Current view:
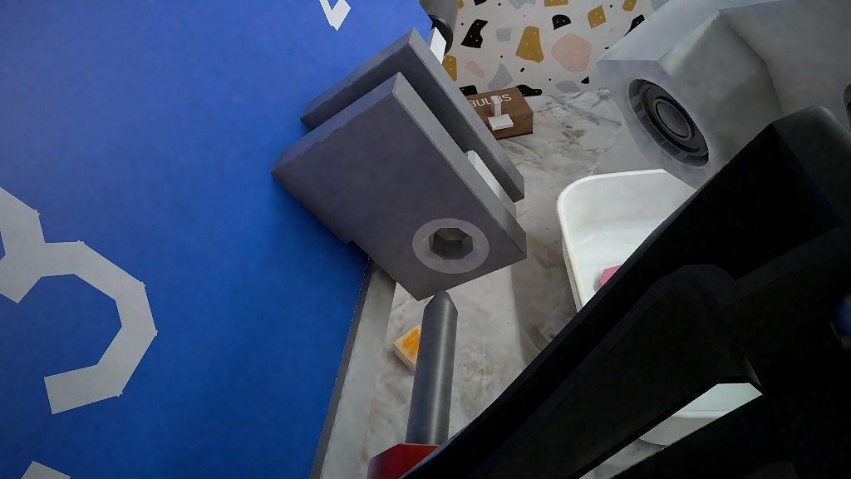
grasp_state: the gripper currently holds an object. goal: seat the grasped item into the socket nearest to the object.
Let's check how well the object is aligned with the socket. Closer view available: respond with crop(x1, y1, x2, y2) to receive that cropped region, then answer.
crop(300, 190, 560, 450)
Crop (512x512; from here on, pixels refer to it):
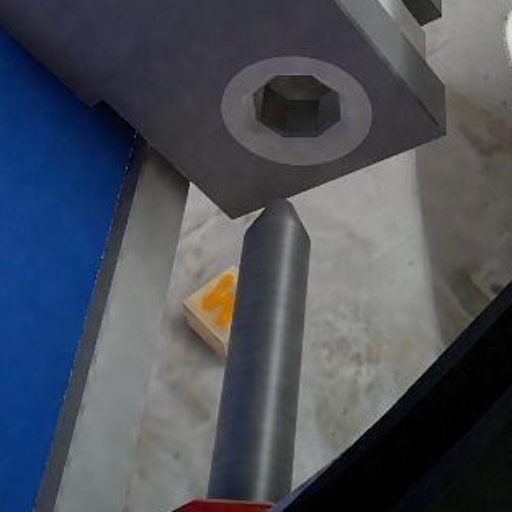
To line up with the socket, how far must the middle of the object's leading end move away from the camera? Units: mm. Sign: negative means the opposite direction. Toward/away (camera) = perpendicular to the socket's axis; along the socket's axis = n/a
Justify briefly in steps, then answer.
Leading end at (281, 205), socket at (295, 113)
Gap along the axis ≈ 6.2 mm
Pushed straight in, it lands at (286, 163)
Its miss has a component of 51.1 px further from the camera
Scale that way ≈ 6.41 px/mm
Offset = 51.1 / 6.41 = 8.0 mm
So: -8.0
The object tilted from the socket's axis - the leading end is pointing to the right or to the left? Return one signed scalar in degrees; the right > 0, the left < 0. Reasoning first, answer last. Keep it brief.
Leading end at (281, 205)
30 mm back along its center line: (251, 467)
If it were straight, that would be at (249, 471)
The difference has a component of 1.7 px to the right
At about 11.69 px/mm, that's 1.7 / 11.69 = 0.1 mm
Its back end leans asin(0.1 / 30) = 0° that way
So: 0
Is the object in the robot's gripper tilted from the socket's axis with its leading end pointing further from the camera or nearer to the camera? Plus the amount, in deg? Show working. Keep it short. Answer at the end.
If it were straight, the object would be seen about 50° from end-on
It's seen about 48° from end-on
Its back end leans 50 - 48 = 2° nearer to the camera, so its leading end points further from the camera
So: further, 2°
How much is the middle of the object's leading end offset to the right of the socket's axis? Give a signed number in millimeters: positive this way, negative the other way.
-0.4
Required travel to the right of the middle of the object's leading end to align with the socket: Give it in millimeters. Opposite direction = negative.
0.4
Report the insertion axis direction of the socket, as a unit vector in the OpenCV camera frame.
[0.11, -0.68, 0.72]
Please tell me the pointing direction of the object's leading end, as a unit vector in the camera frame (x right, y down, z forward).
[0.11, -0.67, 0.74]
